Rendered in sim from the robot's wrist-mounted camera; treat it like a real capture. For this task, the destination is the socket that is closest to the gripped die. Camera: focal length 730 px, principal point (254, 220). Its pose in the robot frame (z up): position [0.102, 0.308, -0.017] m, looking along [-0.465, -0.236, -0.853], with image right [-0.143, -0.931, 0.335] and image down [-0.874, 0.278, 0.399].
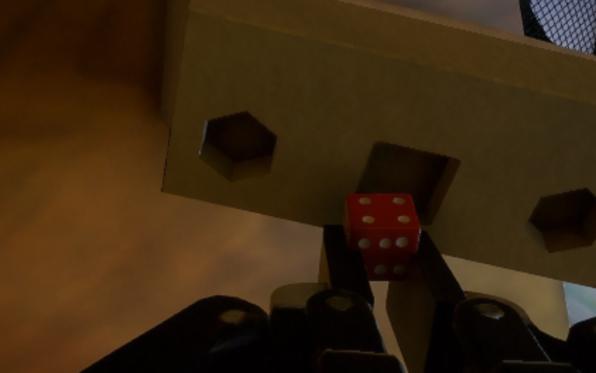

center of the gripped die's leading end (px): (375, 218)
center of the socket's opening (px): (403, 185)
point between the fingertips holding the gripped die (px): (368, 265)
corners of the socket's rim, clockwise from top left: (373, 139), (462, 159), (432, 227), (349, 209)
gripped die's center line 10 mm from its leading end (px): (381, 243)
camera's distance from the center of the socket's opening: 17.4 cm
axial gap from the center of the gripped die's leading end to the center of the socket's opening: 8.1 mm
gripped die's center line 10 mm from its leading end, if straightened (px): (376, 246)
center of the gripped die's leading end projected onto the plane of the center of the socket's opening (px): (373, 199)
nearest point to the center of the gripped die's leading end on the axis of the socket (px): (406, 205)

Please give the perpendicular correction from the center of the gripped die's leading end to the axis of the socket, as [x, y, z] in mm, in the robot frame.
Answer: [3.3, -6.1, 3.6]

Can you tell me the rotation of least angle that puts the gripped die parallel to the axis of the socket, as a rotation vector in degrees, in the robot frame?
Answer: [-6, -3, 0]

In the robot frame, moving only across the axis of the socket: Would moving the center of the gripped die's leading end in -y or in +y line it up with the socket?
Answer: -y

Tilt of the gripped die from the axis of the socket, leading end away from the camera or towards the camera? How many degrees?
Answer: away, 2.5°

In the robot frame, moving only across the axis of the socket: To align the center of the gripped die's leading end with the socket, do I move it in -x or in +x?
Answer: +x

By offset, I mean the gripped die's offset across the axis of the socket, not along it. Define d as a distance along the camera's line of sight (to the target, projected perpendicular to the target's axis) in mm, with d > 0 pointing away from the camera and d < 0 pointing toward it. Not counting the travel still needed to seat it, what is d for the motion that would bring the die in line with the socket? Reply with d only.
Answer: -3.2

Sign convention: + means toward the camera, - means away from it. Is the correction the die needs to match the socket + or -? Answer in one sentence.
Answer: The correction is +.

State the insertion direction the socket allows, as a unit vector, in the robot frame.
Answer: [0.13, -0.45, -0.88]

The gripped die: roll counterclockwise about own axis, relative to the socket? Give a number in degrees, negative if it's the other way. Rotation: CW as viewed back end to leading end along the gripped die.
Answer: 11.9

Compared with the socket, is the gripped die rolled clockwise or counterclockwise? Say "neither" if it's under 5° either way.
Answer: counterclockwise

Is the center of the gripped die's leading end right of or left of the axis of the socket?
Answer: left

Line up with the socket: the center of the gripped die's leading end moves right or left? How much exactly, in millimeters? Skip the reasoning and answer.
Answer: right, 7.1 mm

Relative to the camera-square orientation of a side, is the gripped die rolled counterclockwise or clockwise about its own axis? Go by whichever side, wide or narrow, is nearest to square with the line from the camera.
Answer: clockwise

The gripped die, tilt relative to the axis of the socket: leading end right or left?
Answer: left
